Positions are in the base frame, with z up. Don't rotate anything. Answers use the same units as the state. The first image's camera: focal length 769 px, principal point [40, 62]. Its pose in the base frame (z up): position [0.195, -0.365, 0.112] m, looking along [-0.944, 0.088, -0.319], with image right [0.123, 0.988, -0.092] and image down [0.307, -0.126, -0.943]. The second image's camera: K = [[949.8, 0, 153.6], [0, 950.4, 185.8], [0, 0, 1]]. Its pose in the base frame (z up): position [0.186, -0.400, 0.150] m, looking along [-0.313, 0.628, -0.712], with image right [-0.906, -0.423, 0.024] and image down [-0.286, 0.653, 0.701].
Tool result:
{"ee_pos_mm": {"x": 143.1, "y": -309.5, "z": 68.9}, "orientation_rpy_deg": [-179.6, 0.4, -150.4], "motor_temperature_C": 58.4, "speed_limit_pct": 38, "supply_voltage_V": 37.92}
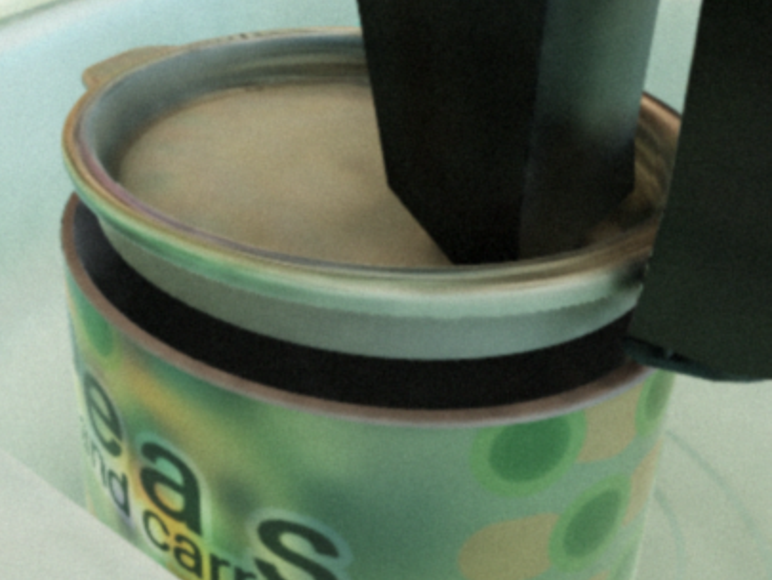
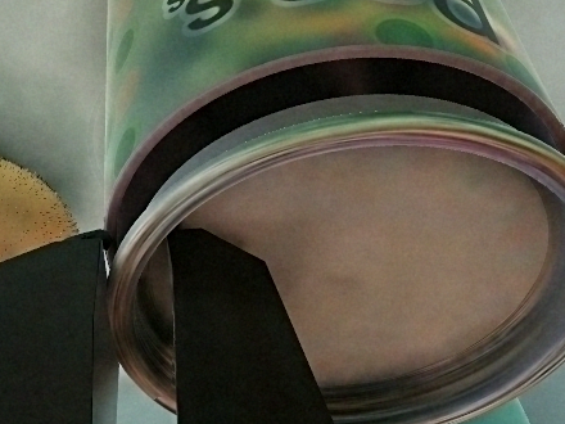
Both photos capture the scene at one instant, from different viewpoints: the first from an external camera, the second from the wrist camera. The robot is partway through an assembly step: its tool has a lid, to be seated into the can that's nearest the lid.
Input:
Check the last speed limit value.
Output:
38%
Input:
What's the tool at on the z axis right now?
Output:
68.9
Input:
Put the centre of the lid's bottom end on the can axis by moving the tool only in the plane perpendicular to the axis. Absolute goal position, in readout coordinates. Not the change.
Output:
{"x": 145.7, "y": -312.0, "z": 68.9}
